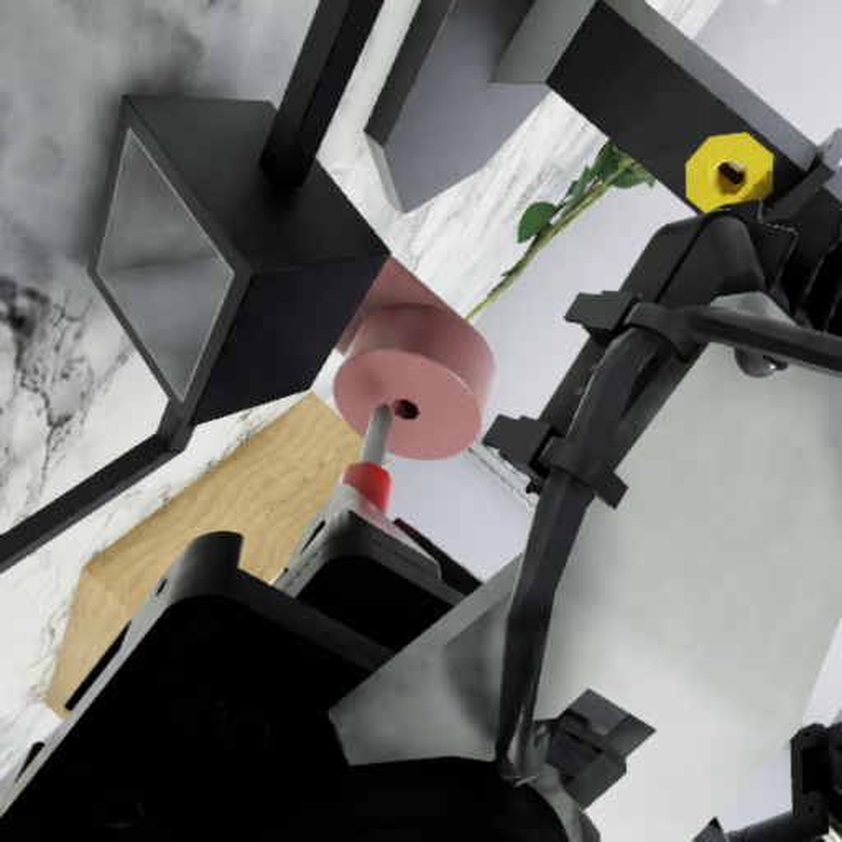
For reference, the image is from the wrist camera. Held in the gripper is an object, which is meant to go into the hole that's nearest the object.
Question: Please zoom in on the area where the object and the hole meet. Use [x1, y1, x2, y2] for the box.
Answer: [290, 310, 460, 480]
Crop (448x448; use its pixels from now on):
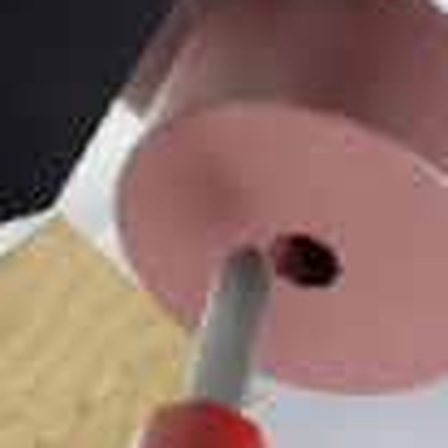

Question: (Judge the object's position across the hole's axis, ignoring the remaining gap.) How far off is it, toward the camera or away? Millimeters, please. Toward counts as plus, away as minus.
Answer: +3 mm

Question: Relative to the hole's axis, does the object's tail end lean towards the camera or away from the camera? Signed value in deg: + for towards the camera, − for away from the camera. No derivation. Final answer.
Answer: 11

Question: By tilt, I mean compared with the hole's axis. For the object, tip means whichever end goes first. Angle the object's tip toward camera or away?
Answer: toward

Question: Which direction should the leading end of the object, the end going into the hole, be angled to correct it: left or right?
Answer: right

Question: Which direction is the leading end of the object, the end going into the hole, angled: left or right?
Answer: left

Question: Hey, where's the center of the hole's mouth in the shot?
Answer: [303, 261]

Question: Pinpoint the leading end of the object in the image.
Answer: [250, 253]

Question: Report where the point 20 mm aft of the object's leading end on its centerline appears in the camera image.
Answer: [225, 355]

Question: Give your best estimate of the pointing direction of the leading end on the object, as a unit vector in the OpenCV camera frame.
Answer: [0.11, -0.63, 0.77]

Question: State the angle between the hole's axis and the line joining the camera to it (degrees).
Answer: 49

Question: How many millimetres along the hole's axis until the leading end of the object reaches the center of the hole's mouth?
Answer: 5 mm

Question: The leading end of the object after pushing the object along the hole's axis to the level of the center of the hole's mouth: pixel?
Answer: [260, 229]

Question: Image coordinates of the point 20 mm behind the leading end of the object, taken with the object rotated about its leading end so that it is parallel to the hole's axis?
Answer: [199, 368]

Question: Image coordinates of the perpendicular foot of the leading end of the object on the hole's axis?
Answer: [293, 286]

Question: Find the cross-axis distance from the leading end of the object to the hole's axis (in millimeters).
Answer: 7
